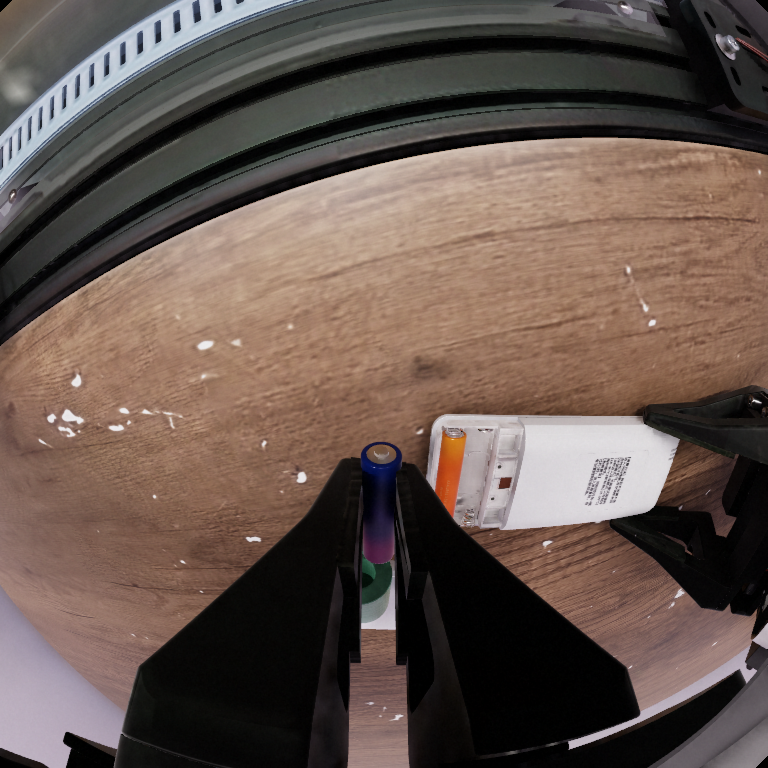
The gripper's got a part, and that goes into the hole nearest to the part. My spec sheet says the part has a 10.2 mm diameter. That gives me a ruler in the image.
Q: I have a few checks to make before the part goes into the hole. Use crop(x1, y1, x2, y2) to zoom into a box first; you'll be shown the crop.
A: crop(310, 450, 470, 610)
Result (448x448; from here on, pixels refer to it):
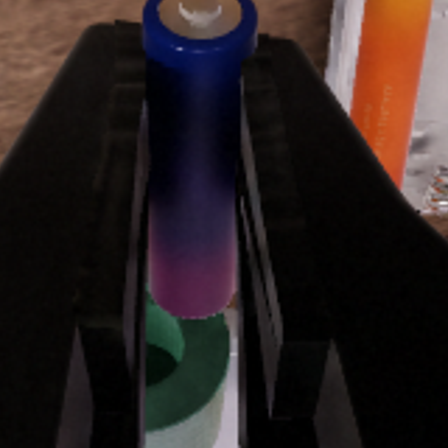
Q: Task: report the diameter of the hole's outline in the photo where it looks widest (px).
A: 95
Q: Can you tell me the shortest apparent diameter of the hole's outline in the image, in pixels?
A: 86
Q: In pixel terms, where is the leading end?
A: (191, 285)
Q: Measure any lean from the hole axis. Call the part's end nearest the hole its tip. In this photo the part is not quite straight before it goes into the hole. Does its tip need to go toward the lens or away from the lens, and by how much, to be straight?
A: Away from the lens, 11.9°
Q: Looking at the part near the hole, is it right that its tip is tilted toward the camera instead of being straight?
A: Yes
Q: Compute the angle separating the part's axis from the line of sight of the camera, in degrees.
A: 33.3
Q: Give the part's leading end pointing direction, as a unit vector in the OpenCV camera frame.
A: [-0.03, 0.86, 0.51]
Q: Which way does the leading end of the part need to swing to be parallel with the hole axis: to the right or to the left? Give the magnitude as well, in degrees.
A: 1.1° right
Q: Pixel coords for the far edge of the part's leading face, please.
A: (189, 251)
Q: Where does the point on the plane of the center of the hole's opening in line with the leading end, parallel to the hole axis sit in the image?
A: (191, 314)
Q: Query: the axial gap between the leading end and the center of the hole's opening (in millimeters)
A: 10.2
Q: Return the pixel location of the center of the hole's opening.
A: (135, 344)
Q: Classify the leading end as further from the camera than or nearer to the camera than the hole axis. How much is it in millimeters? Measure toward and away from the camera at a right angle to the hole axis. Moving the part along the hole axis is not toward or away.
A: 3.7 mm further
